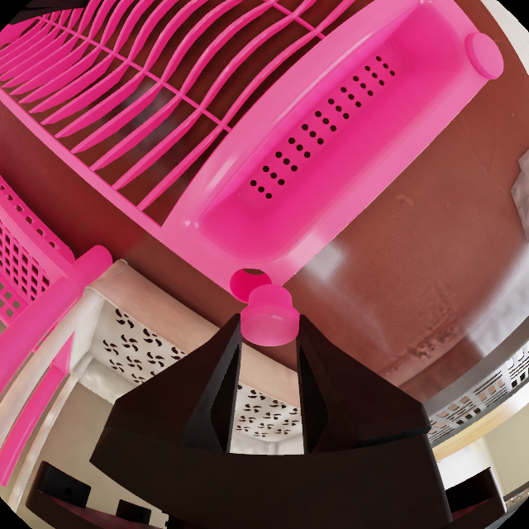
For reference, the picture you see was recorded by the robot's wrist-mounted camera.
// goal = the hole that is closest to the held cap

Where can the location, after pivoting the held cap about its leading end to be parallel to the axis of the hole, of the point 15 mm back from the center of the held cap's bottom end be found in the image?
[269, 318]
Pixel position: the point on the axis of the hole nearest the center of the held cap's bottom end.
[248, 298]
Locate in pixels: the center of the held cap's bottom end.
[270, 299]
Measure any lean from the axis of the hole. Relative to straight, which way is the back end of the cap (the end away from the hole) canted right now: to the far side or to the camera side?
Far side
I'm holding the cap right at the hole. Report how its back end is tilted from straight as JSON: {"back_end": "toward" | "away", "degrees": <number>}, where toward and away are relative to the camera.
{"back_end": "away", "degrees": 11}
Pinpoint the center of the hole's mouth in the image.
[250, 285]
